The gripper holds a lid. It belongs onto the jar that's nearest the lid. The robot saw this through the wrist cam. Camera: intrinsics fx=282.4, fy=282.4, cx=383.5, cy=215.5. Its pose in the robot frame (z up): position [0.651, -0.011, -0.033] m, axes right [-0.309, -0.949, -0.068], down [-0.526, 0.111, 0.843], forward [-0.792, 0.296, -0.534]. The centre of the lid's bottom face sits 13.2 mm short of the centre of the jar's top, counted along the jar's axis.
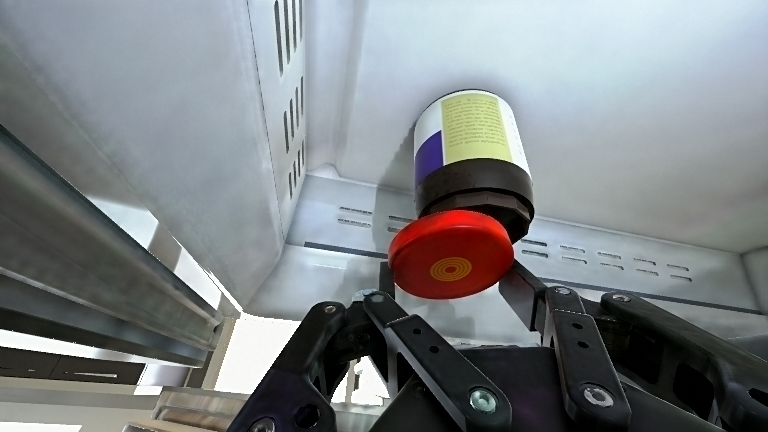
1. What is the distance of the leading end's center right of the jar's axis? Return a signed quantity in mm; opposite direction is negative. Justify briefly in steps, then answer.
Leading end at (446,252), jar at (474,233)
Gap along the axis ≈ 13.2 mm
Pushed straight on, it lands at (445,231)
Its miss has a component of 28.7 px left
Scale that way ≈ 1.83 px/mm
Offset = 28.7 / 1.83 = 15.7 mm
So: -15.7

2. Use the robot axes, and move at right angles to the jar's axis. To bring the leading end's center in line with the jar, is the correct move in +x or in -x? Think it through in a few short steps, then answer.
Move right ≈ 15.7 mm, along [-0.05, -1.00, 0.00]
Move away from the camera ≈ 4.1 mm, along [-1.00, 0.05, 0.00]
x: 15.7 × -0.05 + 4.1 × -1.0 = -4.9 mm
So: -x

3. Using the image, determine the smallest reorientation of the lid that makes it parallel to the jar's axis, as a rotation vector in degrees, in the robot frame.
[-9, -11, 0]

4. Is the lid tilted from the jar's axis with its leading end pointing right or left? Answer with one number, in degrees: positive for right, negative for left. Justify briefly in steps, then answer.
Leading end at (446,252)
10 mm back along its center line: (450,268)
If it were straight, that would be at (447,270)
The difference has a component of 2.8 px right
At about 1.97 px/mm, that's 2.8 / 1.97 = 1.4 mm
Its back end leans asin(1.4 / 10) = 8° that way, so its leading end points left
So: -8

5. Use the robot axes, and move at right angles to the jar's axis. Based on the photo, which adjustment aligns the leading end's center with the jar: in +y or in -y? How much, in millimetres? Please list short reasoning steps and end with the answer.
Move right ≈ 15.7 mm, along [-0.05, -1.00, 0.00]
Move away from the camera ≈ 4.1 mm, along [-1.00, 0.05, 0.00]
y: 15.7 × -1.0 + 4.1 × 0.05 = -15.5 mm
So: -y, 15.5 mm

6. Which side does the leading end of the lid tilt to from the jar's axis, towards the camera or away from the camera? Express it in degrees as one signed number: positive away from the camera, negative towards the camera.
12

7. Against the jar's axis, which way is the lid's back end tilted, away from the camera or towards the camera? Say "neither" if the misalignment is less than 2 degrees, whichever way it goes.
towards

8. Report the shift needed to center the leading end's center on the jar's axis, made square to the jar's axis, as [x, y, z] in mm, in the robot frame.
[-4.9, -15.5, 0.0]

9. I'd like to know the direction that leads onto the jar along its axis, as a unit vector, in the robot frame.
[0.00, 0.00, -1.00]
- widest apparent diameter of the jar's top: 106 px
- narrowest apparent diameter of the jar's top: 49 px
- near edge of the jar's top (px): (474,204)
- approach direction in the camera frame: [0.07, -0.84, 0.53]
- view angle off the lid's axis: 53 degrees
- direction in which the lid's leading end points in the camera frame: [-0.02, -0.70, 0.72]
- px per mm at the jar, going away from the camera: 0.9
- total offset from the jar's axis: 16.2 mm
